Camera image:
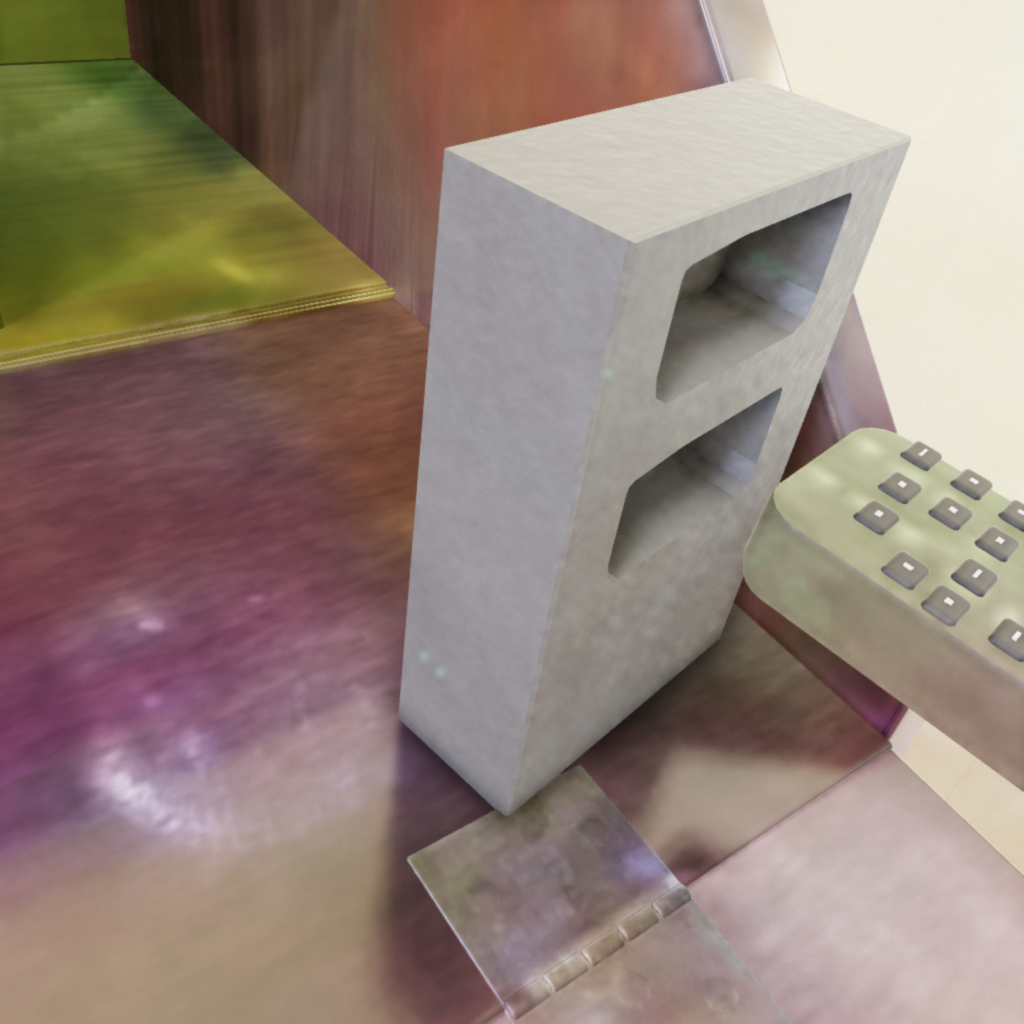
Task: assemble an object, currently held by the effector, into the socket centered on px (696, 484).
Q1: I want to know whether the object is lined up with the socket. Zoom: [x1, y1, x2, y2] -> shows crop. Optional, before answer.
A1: [444, 120, 1024, 700]
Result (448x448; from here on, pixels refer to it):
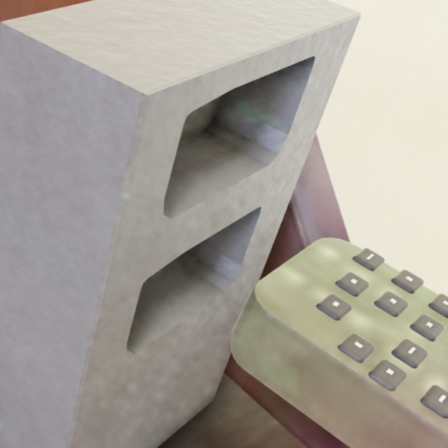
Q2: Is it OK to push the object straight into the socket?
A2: Not yet. Tilt the object's tail end 3 deg toward the top of the picture, pivoting on its leading end. Shift the object 8.1 mm toward the bottom of the picture and 11.9 mm to the near side. Then push it straight in.
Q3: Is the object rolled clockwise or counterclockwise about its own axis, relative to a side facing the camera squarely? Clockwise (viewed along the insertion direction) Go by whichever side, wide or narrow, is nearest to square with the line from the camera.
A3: counterclockwise
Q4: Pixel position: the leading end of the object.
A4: (273, 287)
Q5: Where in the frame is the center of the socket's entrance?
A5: (194, 281)
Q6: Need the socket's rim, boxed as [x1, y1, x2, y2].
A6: [121, 204, 263, 363]
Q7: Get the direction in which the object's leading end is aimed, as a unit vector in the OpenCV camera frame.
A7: [-0.70, -0.56, 0.44]
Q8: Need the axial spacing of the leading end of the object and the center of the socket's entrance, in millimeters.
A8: 12.5 mm
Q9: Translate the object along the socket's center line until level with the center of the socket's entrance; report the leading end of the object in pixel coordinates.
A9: (229, 260)
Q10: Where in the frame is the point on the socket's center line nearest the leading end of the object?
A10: (240, 309)
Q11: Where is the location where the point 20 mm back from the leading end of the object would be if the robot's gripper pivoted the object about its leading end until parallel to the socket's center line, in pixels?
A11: (352, 333)
